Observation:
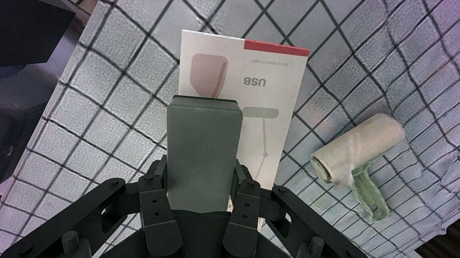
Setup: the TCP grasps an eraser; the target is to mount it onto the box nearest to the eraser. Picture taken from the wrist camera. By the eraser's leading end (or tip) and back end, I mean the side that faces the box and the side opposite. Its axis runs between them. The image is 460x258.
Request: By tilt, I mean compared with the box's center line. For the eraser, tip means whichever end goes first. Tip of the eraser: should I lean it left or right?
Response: Left.
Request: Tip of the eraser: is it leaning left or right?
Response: Right.
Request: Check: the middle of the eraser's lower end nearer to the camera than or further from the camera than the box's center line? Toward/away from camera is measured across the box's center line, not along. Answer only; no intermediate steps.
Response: Nearer
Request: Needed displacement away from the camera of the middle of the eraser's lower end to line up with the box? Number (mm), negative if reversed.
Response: 13.7
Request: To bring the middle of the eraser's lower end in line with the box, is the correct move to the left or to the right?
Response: Right
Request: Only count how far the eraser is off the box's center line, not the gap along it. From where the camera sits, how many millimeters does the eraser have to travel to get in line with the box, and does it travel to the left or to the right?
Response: 25.4 mm, to the right
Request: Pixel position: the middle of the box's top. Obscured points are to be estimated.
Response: (230, 161)
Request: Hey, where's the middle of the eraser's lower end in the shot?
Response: (200, 160)
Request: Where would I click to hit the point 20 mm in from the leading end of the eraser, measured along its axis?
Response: (200, 173)
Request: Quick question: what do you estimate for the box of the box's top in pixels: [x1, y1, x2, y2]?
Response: [173, 28, 312, 240]
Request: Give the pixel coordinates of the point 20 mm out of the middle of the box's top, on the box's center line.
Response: (234, 172)
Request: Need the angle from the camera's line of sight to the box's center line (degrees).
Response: 32°
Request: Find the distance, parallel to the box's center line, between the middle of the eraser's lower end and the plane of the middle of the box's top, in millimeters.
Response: 8.6 mm
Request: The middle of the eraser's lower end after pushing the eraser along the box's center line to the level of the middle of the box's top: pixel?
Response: (199, 155)
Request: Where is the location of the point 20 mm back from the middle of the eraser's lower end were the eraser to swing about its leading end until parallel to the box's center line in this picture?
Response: (202, 173)
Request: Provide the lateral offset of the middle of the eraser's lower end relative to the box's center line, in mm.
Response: 28.9 mm
